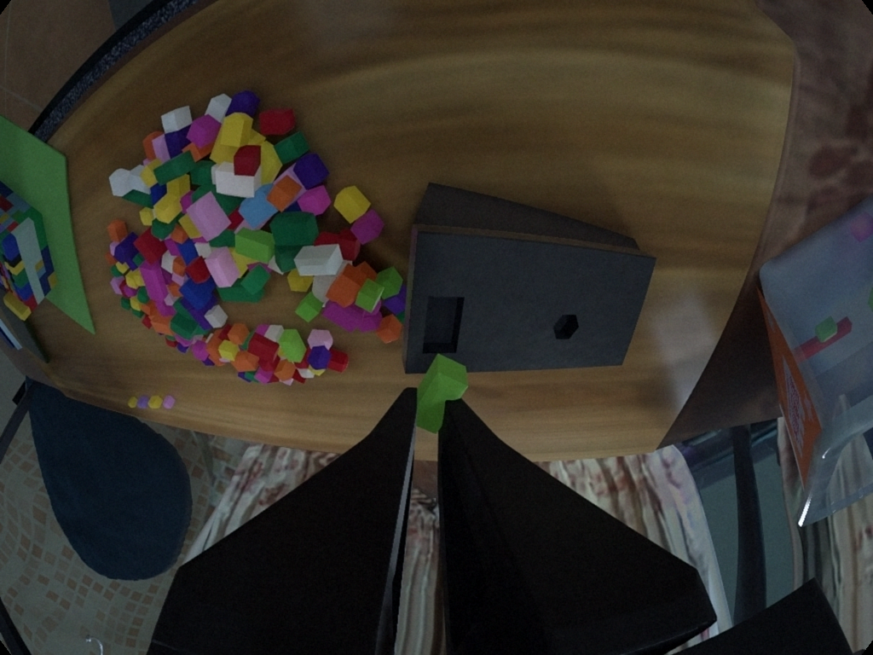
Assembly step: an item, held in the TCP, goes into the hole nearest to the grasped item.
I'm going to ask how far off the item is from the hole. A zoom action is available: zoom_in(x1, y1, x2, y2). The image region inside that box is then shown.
zoom_in(310, 260, 500, 450)
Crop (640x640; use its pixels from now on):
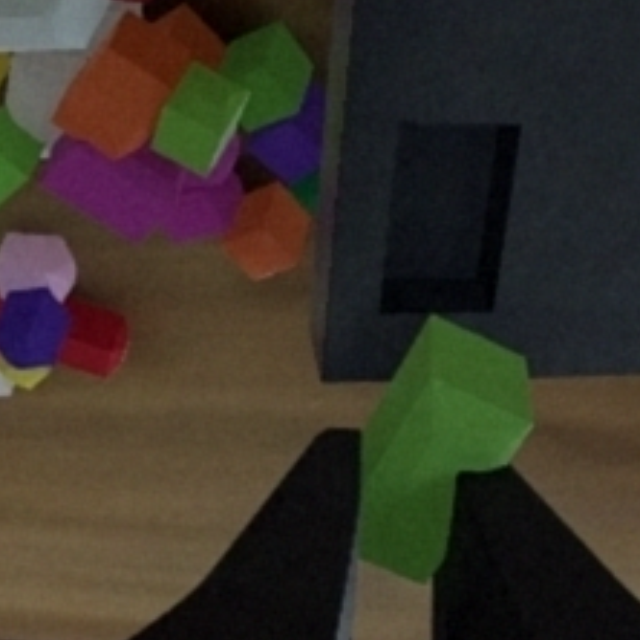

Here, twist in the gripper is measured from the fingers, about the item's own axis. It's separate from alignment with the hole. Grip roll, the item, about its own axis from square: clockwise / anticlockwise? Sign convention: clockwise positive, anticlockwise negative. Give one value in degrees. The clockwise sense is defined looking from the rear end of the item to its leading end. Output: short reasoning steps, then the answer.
Across its leading end, its midline runs from (382, 397) to (473, 438)
Square in the fingers, that would run from (376, 414) to (479, 421)
So it's rolled about 23° clockwise
Answer: 23

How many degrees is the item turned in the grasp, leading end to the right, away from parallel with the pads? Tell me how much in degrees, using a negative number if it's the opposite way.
2

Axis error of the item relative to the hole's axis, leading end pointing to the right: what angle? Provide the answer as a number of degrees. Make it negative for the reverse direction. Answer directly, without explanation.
9

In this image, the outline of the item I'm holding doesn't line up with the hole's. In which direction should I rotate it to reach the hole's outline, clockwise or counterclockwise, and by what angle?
Counterclockwise, 22°.

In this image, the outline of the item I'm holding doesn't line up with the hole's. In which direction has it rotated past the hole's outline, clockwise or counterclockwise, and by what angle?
Clockwise, 22°.

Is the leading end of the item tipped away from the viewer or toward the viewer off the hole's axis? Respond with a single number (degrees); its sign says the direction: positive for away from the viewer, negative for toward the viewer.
9

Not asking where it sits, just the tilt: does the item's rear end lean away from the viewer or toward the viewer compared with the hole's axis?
toward

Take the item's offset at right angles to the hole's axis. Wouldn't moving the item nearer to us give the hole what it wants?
Yes

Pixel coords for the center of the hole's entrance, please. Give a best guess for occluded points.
(448, 222)

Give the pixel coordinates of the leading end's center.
(428, 417)

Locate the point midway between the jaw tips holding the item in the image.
(397, 493)

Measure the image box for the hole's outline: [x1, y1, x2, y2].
[378, 121, 522, 314]

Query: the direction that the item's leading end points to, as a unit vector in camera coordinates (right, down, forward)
[0.01, -0.38, 0.93]

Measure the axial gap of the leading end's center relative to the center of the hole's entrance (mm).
19.9 mm

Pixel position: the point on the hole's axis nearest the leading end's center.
(505, 340)

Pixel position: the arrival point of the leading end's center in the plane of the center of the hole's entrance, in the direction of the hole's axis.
(384, 290)
